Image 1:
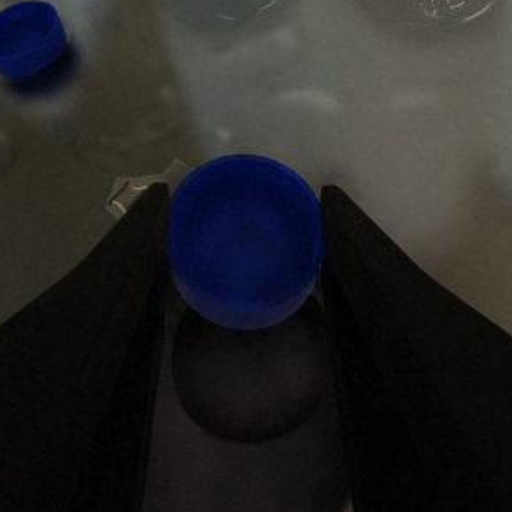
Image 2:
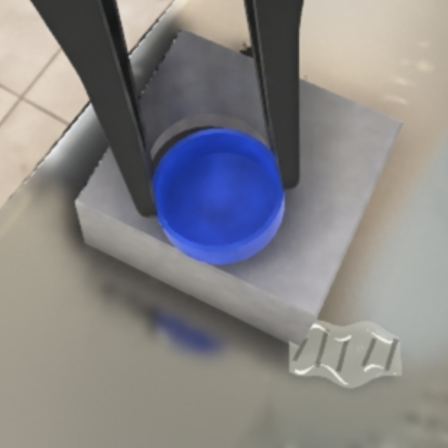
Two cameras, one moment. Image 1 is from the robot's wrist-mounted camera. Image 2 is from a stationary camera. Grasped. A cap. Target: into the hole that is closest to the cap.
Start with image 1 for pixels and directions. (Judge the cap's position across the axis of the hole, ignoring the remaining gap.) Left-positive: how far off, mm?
-4.6 mm
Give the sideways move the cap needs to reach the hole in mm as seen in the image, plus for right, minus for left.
-4.6 mm
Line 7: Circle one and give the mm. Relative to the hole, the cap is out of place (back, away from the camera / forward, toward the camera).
Back, away from the camera, 12.3 mm
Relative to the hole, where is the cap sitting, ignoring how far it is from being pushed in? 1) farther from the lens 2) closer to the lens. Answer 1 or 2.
1
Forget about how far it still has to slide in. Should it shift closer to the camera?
Yes
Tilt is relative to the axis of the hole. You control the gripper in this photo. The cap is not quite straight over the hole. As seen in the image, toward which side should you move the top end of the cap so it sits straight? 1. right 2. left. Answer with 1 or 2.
2
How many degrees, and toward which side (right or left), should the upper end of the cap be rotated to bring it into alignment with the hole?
8.2° to the left
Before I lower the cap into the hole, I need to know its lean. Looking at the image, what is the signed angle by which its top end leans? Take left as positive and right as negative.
-8.2°
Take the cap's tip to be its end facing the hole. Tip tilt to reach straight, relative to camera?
3.1° toward the camera.
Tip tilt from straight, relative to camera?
3.1° away from the camera.
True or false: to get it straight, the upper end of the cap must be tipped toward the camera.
False
